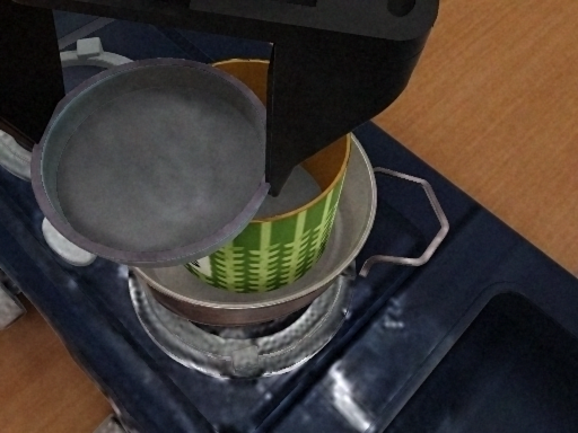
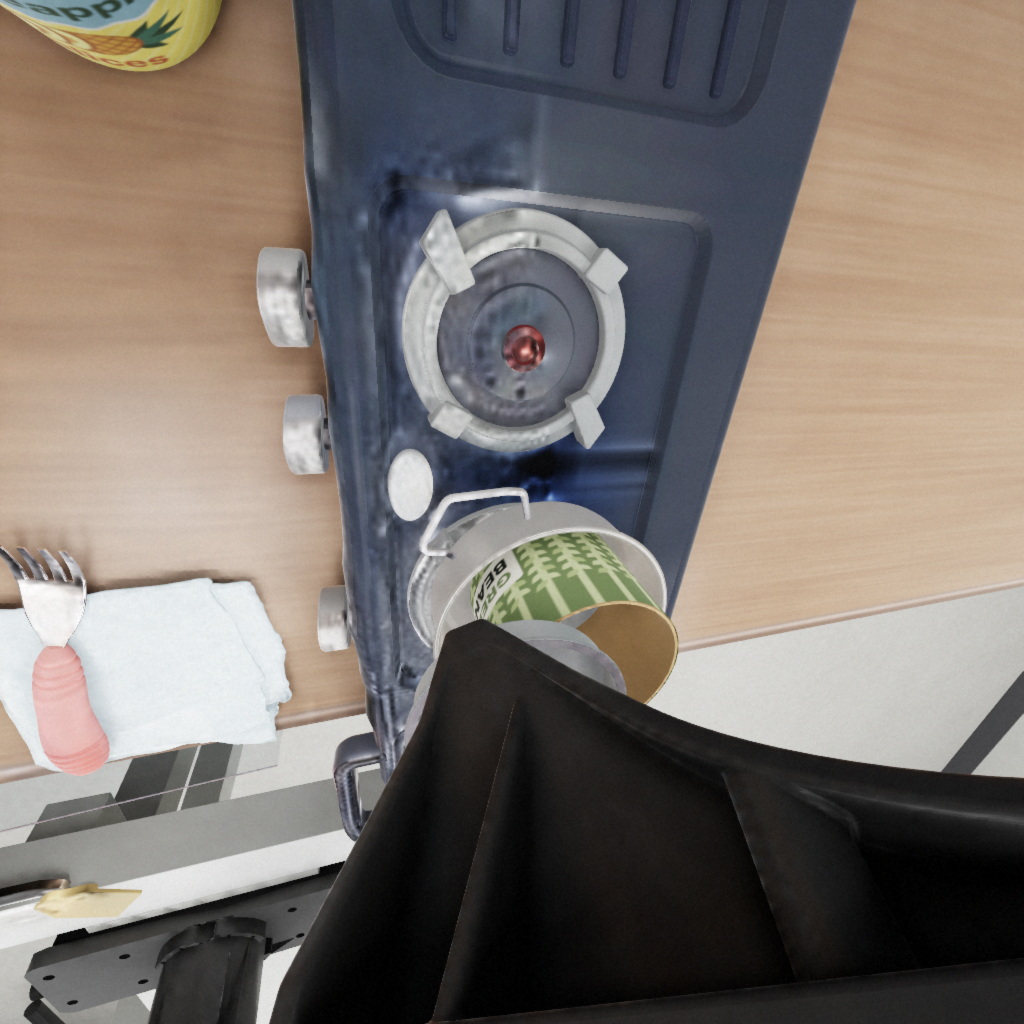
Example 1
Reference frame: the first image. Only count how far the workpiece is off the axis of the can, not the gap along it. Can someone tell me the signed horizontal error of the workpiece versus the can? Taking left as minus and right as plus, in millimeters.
-25.6 mm
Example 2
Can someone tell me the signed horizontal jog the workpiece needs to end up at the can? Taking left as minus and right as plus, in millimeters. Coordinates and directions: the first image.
+25.6 mm
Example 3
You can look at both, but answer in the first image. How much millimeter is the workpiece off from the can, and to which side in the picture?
25.6 mm to the left
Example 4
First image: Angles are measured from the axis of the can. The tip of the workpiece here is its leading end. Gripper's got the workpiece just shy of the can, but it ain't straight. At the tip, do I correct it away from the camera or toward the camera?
Toward
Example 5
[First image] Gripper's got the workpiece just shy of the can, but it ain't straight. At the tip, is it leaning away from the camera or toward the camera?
Away
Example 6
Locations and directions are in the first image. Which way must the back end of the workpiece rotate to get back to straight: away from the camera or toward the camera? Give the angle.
Away from the camera, 2°
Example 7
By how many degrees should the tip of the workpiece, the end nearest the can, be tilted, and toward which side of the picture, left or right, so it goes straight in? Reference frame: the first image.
3° to the left
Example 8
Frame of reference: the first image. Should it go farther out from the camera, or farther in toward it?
Farther out from the camera, 14.3 mm.
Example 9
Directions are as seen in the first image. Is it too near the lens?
Yes
